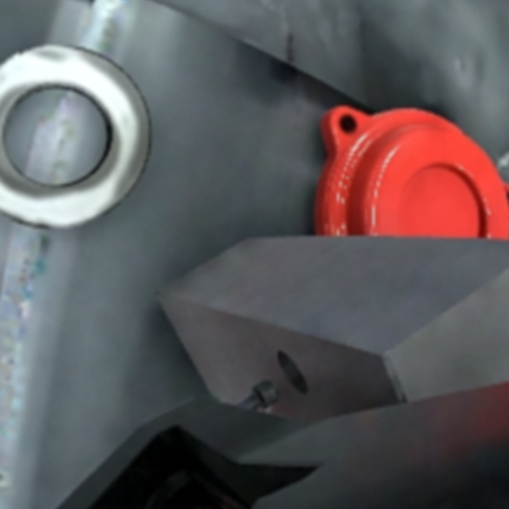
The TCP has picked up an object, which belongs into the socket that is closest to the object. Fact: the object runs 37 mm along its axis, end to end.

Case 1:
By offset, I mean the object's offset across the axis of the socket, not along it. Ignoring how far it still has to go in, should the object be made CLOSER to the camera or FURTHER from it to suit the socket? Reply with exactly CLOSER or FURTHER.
CLOSER
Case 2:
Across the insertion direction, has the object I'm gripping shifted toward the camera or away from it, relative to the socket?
It has shifted away from the camera.
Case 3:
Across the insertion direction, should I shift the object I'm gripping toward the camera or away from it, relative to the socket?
I should shift it toward the camera.
